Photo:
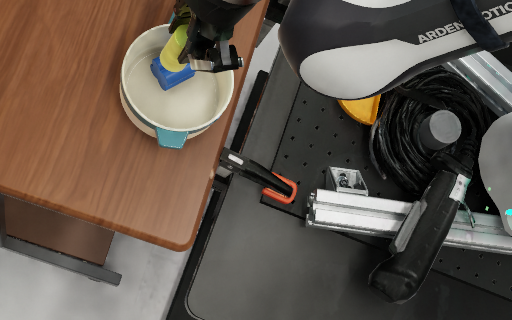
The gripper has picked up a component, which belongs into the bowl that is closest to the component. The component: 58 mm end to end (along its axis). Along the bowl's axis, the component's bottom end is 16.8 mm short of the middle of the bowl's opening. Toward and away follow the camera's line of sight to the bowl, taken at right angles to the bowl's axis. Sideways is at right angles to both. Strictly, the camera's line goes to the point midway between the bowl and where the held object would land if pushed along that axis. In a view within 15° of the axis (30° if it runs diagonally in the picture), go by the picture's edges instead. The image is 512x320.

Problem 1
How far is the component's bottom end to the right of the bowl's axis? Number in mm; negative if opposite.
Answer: -13.5
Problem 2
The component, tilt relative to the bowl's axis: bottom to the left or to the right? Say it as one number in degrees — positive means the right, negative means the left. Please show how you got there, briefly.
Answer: Bottom at (173, 59)
30 mm back along its center line: (181, 48)
If it were straight, that would be at (177, 49)
The difference has a component of 2.6 px to the right
At about 0.96 px/mm, that's 2.6 / 0.96 = 2.7 mm
Its top leans asin(2.7 / 30) = 5° that way, so its bottom points to the left
Answer: -5
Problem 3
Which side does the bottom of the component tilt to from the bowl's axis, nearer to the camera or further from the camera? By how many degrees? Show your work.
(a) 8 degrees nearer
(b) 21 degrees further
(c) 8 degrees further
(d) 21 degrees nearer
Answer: If it were straight, the component would be seen about 22° from end-on
It's seen about 30° from end-on
Its top leans 30 - 22 = 8° further from the camera, so its bottom points nearer to the camera
Answer: a
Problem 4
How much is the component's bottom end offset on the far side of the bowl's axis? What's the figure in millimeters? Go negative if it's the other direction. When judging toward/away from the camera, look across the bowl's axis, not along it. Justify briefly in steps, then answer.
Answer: Bottom at (173, 59), bowl at (178, 76)
Gap along the axis ≈ 16.8 mm
Pushed straight in, it lands at (170, 64)
Its miss has a component of 6.9 px further from the camera
Scale that way ≈ 0.85 px/mm
Offset = 6.9 / 0.85 = 8.1 mm
Answer: 8.1
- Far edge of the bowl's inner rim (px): (199, 31)
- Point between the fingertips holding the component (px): (182, 45)
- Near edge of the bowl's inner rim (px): (157, 123)
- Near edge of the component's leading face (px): (167, 70)
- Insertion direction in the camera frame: [-0.24, 0.24, 0.94]
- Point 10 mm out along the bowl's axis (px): (180, 73)
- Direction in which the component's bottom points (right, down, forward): [-0.37, 0.30, 0.88]
